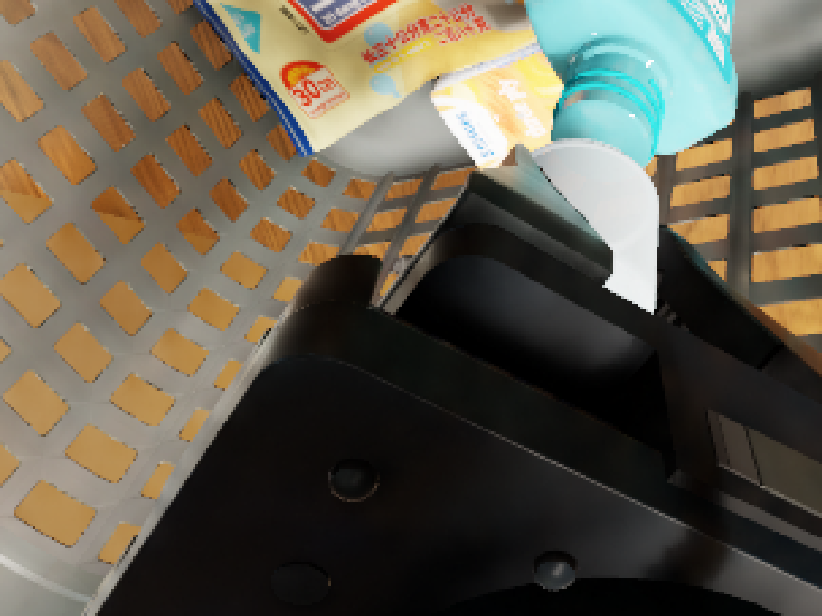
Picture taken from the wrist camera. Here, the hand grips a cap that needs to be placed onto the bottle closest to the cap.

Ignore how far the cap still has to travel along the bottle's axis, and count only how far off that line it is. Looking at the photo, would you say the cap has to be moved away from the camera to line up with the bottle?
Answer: Yes

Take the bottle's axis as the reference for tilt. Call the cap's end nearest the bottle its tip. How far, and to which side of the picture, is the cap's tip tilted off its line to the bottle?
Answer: 8° to the left

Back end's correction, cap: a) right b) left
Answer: b

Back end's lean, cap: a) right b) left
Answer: a
